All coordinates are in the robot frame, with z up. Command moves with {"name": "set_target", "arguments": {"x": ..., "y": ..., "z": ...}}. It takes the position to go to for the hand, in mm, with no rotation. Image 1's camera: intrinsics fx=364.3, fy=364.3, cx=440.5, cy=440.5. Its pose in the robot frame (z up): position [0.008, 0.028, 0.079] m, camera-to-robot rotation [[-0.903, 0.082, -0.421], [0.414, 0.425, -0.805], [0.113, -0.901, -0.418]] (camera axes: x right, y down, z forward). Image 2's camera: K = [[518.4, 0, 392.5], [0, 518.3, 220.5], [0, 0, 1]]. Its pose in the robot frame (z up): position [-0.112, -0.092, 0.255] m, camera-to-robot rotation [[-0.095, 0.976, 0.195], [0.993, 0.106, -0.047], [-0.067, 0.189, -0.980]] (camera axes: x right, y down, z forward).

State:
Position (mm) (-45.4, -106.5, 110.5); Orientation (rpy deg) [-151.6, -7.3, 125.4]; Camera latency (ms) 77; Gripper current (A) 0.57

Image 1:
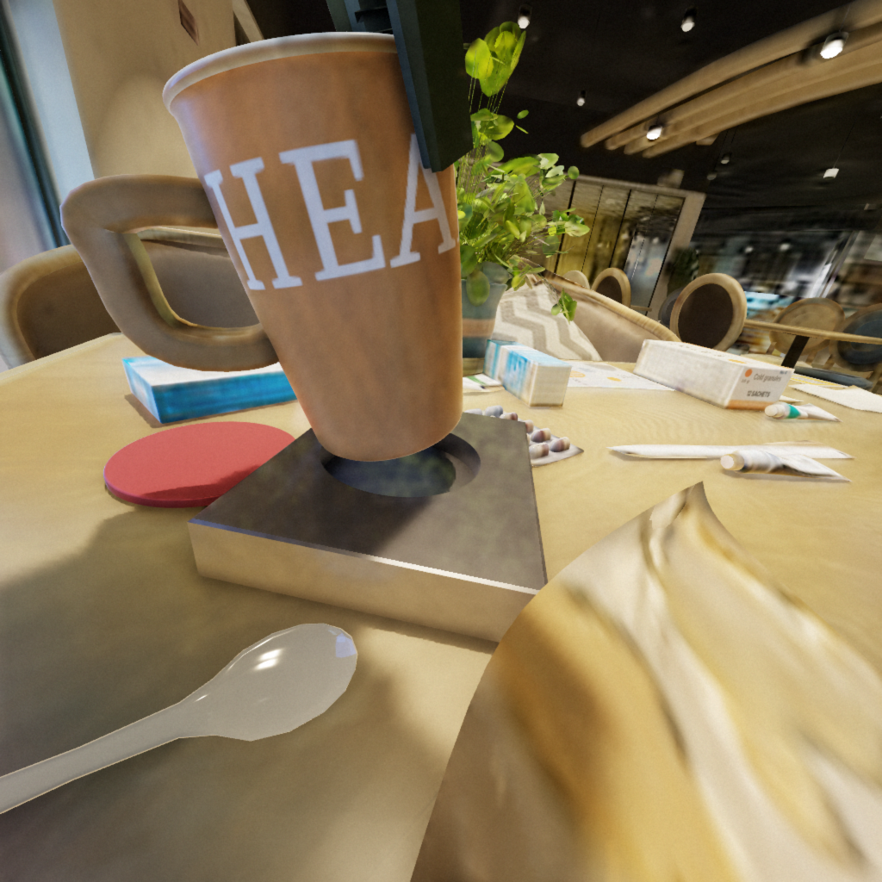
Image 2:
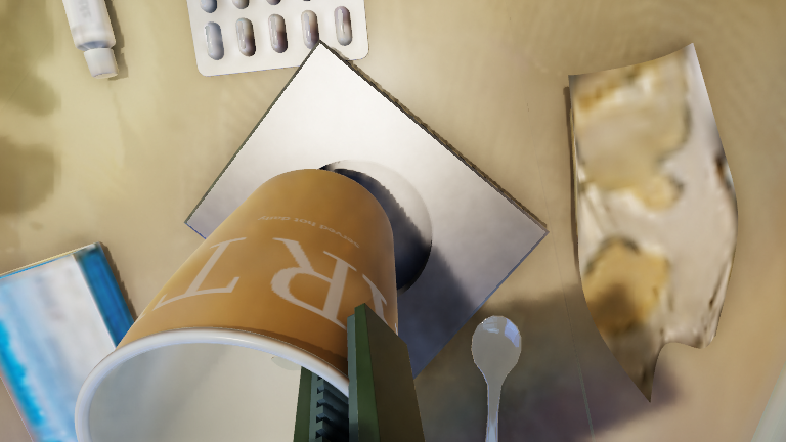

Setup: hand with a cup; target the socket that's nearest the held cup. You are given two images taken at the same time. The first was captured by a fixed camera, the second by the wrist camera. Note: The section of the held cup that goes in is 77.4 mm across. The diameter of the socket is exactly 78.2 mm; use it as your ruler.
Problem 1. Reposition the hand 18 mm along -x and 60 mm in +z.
{"name": "set_target", "arguments": {"x": -63.4, "y": -106.5, "z": 170.5}}
